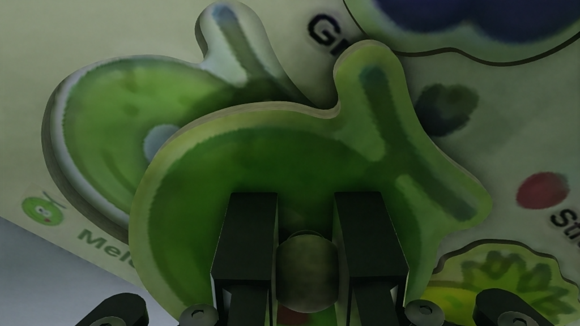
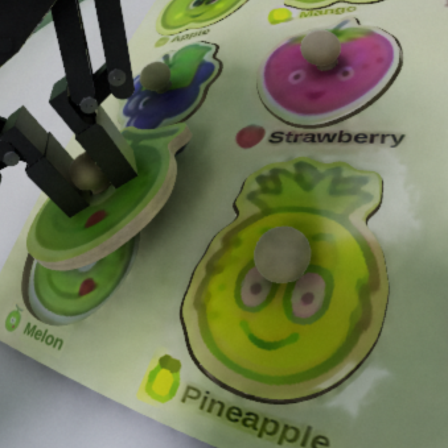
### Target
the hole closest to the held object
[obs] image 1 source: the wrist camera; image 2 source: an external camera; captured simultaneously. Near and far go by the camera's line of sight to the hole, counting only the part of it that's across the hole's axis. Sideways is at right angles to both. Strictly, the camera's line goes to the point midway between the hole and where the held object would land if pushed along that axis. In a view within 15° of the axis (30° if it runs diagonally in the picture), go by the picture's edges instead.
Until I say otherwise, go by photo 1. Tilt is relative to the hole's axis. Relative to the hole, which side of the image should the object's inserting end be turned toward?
Right
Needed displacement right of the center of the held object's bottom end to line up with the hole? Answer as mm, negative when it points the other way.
-21
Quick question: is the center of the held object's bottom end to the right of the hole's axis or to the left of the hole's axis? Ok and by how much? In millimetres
right, 21 mm
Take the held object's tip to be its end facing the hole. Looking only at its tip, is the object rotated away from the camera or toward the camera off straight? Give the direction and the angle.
Away from the camera, 13°
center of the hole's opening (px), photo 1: (197, 161)
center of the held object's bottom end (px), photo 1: (306, 216)
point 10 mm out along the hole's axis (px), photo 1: (185, 197)
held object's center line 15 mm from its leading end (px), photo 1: (309, 273)
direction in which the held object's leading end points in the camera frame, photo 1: [0.00, -0.45, 0.89]
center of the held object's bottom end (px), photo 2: (110, 189)
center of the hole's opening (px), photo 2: (81, 237)
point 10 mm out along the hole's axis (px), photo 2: (62, 223)
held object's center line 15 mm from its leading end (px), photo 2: (81, 153)
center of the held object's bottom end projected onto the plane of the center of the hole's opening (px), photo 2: (131, 208)
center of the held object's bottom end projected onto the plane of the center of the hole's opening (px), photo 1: (308, 174)
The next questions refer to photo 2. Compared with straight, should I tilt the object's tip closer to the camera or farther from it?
Farther from the camera.
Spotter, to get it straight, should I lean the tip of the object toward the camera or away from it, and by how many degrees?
Away from the camera, 9°
